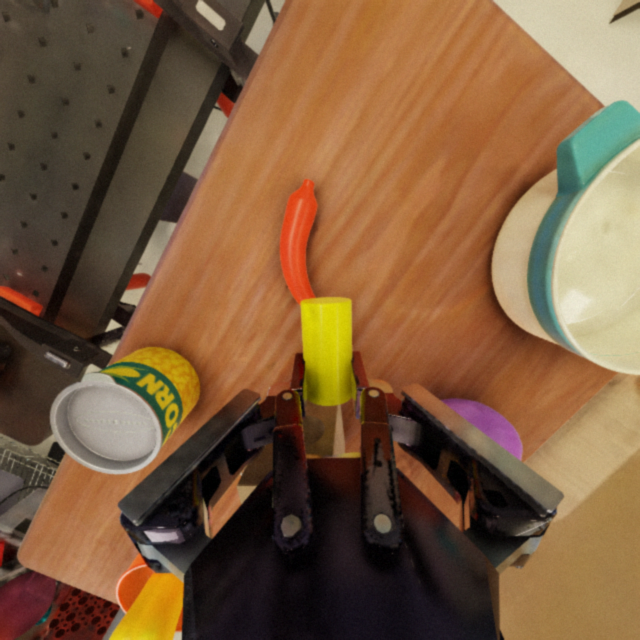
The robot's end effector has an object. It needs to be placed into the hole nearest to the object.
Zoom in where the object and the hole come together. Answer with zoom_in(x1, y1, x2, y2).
zoom_in(190, 250, 440, 500)
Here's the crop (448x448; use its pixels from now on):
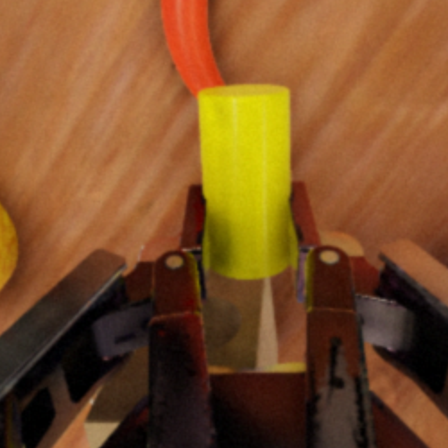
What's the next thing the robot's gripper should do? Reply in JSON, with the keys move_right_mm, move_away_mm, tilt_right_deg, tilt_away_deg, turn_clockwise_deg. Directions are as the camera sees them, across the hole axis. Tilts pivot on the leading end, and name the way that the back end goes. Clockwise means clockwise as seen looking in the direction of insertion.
{"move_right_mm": -21.0, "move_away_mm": -1.2, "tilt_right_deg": -5, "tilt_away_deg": -3, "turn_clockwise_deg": 0}
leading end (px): x=249, y=258
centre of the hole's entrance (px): x=198, y=323
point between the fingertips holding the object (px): x=247, y=203
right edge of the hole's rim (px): x=241, y=316
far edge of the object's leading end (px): x=243, y=239
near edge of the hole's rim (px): x=200, y=354
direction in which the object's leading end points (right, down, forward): [0.04, 0.98, 0.20]
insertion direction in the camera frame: [0.12, 0.96, 0.26]
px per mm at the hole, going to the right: 2.8
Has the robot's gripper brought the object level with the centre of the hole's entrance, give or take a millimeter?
no
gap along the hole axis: 21.9 mm
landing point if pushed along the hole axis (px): x=255, y=311
